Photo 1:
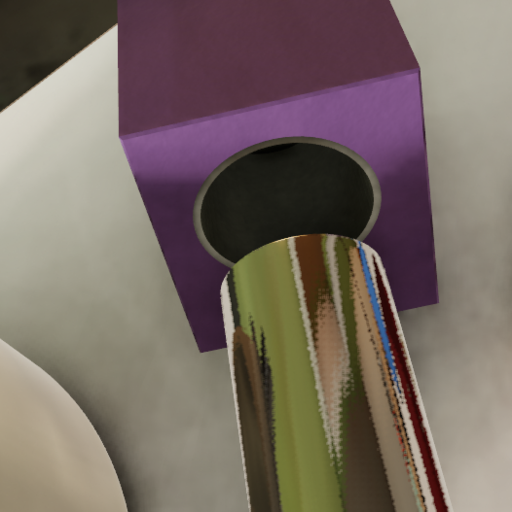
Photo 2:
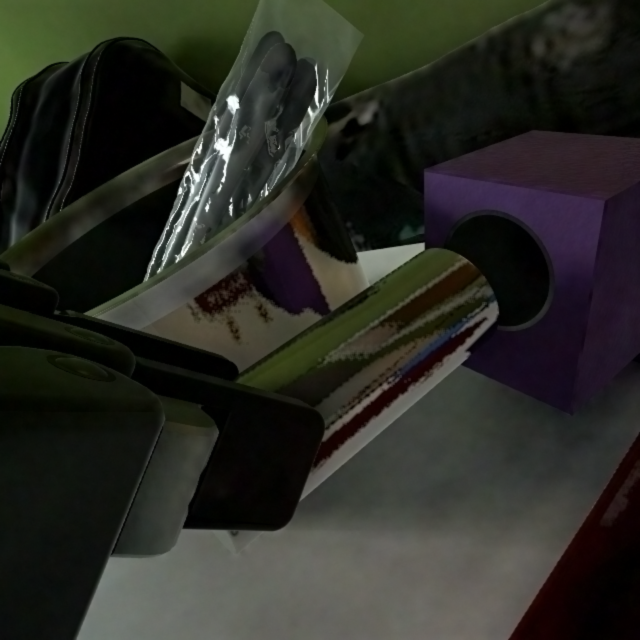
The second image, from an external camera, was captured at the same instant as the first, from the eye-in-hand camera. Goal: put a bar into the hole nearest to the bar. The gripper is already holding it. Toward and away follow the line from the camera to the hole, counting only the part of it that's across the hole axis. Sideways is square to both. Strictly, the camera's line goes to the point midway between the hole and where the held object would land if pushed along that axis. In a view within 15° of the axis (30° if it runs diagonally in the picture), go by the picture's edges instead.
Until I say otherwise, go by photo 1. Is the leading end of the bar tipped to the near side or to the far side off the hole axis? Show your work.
Leading end at [302, 284]
30 mm back along its center line: [336, 448]
If it were straight, that would be at [334, 435]
The difference has a component of 15.3 px to the far side
At about 3.75 px/mm, that's 15.3 / 3.75 = 4.1 mm
Its rear end leans asin(4.1 / 30) = 8° that way, so its leading end points to the near side
So: near side
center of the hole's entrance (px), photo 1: [287, 211]
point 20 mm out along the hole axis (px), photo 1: [304, 291]
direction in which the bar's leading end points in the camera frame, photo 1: [-0.11, -0.76, 0.64]
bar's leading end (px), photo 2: [452, 297]
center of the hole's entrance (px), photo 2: [493, 272]
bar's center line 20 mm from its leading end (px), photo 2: [399, 337]
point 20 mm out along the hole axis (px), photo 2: [447, 299]
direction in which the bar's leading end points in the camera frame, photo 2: [0.75, -0.50, 0.45]
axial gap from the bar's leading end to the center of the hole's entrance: 17.9 mm
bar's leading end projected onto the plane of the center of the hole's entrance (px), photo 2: [493, 273]
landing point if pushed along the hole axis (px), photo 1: [287, 213]
